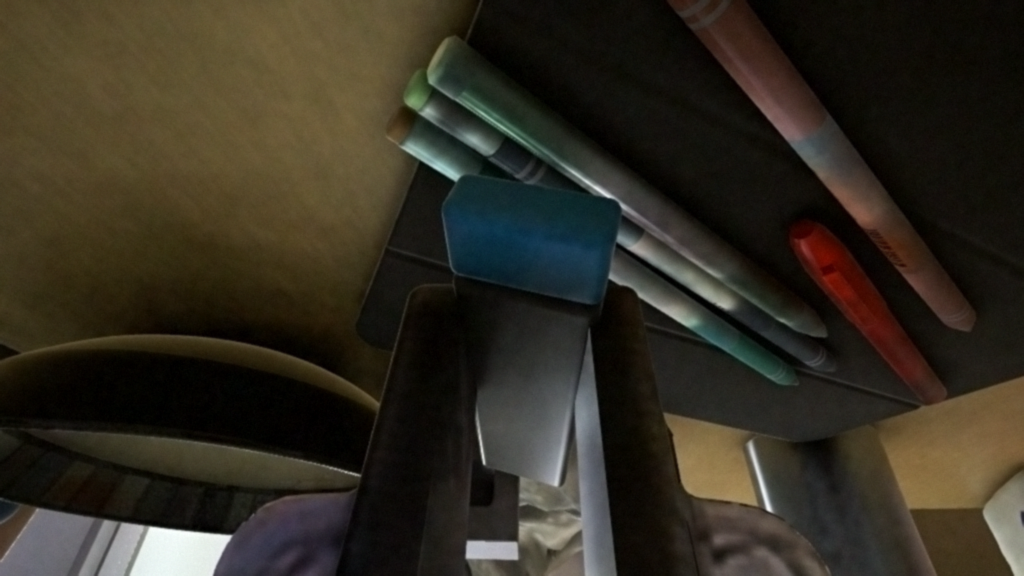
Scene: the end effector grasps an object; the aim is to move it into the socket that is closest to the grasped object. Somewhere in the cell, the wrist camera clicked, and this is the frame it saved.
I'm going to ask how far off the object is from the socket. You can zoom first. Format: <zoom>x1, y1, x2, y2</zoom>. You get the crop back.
<zoom>360, 176, 760, 576</zoom>
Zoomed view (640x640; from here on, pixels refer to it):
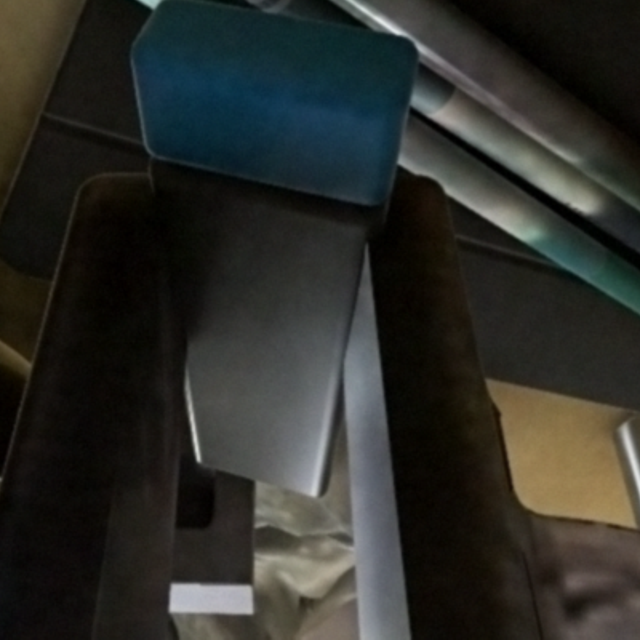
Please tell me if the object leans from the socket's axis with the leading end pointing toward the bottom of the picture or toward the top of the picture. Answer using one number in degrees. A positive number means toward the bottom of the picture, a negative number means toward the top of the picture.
+5.0
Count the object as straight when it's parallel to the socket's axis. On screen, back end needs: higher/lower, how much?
Lower, 5.0°
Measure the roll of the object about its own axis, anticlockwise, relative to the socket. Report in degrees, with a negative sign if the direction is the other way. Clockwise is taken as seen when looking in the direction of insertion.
-15.0
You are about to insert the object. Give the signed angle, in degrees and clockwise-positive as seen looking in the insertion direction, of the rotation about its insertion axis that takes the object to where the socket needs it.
-15.0°
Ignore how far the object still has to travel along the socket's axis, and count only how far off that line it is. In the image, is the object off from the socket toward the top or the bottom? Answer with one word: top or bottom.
bottom
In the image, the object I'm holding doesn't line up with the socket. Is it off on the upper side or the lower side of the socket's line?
lower
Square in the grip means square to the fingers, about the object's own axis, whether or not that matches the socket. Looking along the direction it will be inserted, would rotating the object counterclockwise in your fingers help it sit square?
Yes
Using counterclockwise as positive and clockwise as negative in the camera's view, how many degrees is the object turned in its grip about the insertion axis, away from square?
-14.4°
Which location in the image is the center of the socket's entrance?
x=147, y=489
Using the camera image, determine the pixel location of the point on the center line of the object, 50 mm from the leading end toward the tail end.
x=269, y=239
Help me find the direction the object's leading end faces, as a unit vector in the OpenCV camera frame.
[0.01, 0.65, 0.76]
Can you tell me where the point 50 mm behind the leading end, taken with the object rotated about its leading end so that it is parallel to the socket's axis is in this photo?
x=267, y=284
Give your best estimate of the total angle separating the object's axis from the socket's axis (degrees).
5.0°
